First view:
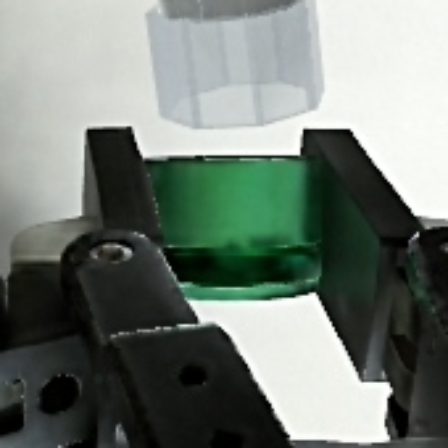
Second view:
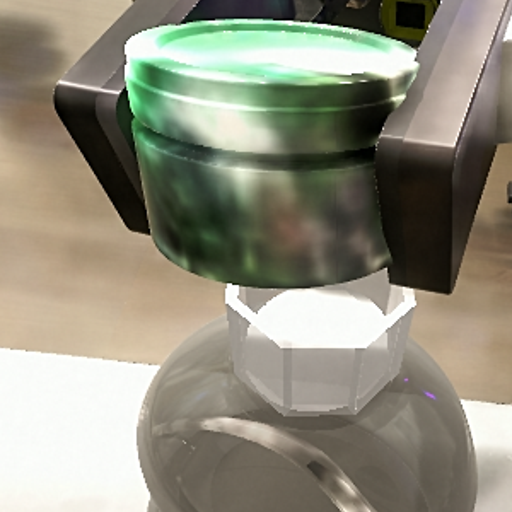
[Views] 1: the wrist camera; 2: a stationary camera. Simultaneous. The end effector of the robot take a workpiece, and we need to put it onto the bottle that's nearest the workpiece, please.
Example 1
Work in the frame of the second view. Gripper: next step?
Swing the workpiece's tail end 2 deg to the right and 19 deg toward the viewer, pivoting on its leading end. Shift the workpiece 4.3 mm to the right. Then push it straight on.
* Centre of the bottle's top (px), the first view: [242, 103]
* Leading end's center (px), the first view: [219, 156]
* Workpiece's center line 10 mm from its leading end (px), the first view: [221, 222]
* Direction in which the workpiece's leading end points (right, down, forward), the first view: [-0.01, -1.00, 0.07]
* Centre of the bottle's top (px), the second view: [322, 273]
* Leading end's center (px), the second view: [287, 224]
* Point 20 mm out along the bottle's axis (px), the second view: [329, 147]
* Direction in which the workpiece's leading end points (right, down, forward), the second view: [-0.08, 0.83, 0.55]
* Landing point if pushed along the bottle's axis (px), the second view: [288, 269]
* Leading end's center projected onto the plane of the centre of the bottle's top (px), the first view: [213, 106]

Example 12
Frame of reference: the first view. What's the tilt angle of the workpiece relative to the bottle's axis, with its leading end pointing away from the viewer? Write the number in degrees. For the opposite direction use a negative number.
18

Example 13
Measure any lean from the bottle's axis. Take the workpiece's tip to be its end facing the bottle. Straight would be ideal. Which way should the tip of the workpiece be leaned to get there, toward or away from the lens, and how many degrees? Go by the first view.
Toward the lens, 18°
